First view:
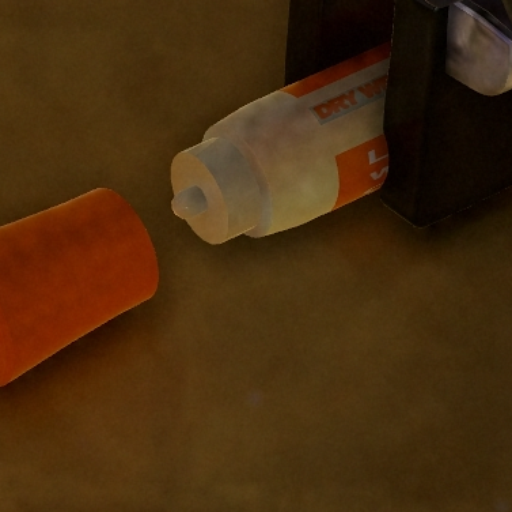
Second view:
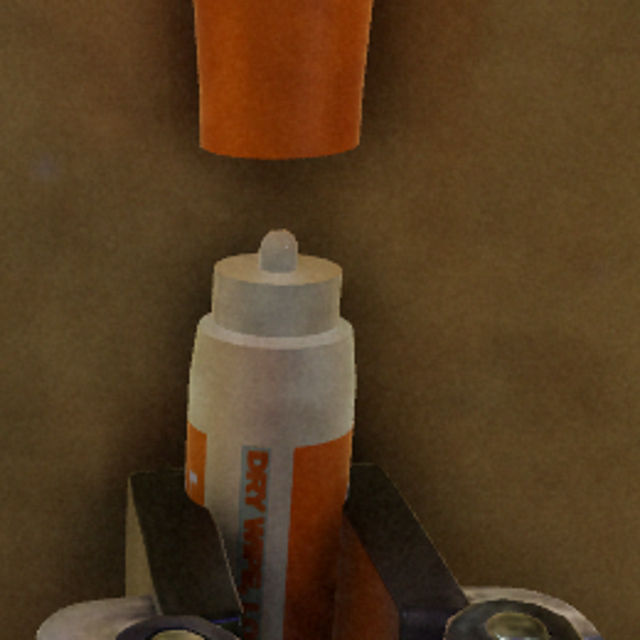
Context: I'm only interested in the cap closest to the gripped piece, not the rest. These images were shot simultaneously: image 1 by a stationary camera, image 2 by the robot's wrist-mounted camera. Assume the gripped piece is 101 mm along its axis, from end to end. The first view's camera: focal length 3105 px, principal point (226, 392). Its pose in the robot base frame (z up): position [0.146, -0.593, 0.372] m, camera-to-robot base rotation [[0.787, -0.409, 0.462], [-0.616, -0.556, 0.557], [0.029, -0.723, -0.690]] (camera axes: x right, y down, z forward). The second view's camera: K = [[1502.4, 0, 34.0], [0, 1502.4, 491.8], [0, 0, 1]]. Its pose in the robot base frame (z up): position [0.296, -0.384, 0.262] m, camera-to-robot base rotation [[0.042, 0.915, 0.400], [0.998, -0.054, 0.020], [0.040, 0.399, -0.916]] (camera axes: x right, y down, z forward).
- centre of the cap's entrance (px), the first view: (121, 244)
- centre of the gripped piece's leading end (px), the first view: (174, 209)
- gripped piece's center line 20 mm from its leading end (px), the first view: (299, 153)
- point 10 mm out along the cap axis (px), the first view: (184, 214)
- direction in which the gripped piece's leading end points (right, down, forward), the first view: [-0.81, 0.39, -0.44]
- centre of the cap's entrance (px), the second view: (279, 142)
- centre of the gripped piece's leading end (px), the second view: (280, 229)
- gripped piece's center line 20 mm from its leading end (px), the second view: (269, 418)
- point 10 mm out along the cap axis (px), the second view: (277, 242)
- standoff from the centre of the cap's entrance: 8.3 mm
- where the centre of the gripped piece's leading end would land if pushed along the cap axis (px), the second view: (282, 146)
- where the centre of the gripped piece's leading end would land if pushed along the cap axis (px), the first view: (122, 234)

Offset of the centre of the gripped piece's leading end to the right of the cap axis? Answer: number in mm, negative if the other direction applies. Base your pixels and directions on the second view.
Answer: +0.3

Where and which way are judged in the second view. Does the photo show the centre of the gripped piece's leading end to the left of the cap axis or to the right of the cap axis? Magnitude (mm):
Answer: 0.3 mm right

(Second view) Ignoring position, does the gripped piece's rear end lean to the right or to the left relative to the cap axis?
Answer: left

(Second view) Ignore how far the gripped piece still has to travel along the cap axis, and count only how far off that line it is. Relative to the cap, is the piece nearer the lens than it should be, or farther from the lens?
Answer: Nearer

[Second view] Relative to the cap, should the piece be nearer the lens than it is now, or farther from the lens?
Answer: Farther

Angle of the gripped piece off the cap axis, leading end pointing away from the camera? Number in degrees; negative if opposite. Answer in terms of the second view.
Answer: +1

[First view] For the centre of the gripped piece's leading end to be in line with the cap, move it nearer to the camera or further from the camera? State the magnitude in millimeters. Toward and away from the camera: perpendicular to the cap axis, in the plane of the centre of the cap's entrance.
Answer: 1.2 mm further

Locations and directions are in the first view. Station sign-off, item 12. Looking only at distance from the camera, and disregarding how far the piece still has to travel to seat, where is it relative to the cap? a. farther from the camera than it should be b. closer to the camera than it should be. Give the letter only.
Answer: b
